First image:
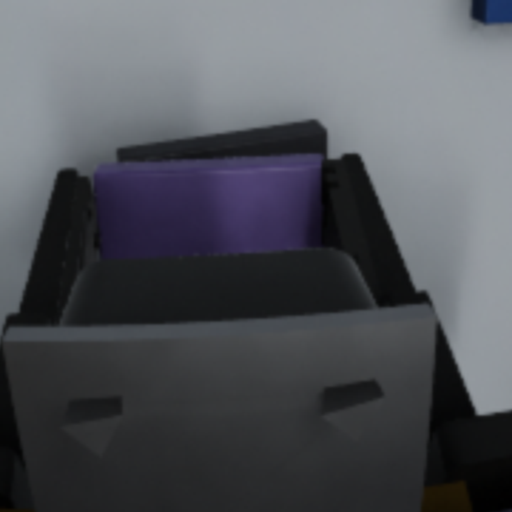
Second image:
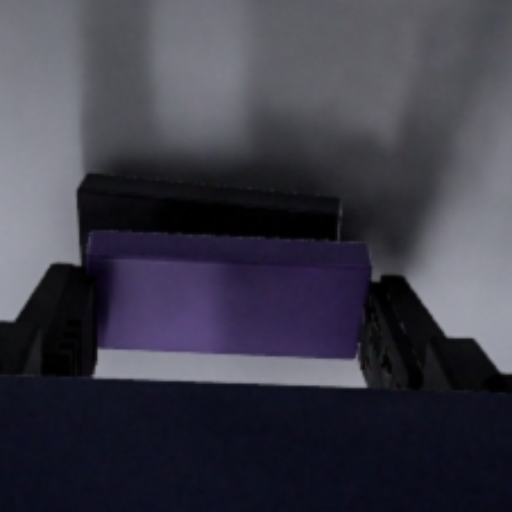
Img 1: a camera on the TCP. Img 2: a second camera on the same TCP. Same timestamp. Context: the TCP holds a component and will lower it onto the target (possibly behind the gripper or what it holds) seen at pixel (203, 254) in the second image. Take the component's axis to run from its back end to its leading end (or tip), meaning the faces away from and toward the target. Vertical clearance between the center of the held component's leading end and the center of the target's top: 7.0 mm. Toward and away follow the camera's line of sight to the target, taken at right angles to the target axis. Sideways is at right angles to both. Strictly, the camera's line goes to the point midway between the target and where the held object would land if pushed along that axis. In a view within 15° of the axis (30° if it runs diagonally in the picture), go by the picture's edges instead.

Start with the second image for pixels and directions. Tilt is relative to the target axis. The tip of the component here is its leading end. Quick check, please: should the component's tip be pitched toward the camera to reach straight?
No
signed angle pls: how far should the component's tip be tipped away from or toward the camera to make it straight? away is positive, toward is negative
+4°
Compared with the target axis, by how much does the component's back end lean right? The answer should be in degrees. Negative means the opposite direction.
11
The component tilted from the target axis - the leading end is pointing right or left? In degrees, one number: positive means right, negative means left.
-11
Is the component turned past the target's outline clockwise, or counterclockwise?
clockwise
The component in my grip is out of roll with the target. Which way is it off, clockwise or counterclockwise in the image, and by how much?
Clockwise, by 3°.
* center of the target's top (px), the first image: (228, 188)
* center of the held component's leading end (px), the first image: (211, 205)
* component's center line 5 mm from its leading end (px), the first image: (212, 215)
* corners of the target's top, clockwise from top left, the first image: (116, 159), (329, 127), (330, 213), (128, 247)
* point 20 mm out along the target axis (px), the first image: (253, 236)
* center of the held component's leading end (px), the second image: (226, 283)
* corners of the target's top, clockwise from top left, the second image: (73, 187), (340, 214), (331, 318), (79, 289)
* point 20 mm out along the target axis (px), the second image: (179, 322)
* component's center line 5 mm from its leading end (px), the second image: (226, 303)
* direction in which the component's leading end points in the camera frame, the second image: [0.02, -0.66, 0.75]
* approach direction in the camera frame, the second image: [0.19, -0.57, 0.80]
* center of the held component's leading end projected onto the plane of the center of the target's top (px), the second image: (233, 260)
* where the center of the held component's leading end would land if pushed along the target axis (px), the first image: (204, 190)
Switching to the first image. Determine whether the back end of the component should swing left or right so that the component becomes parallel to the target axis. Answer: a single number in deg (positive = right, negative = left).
7
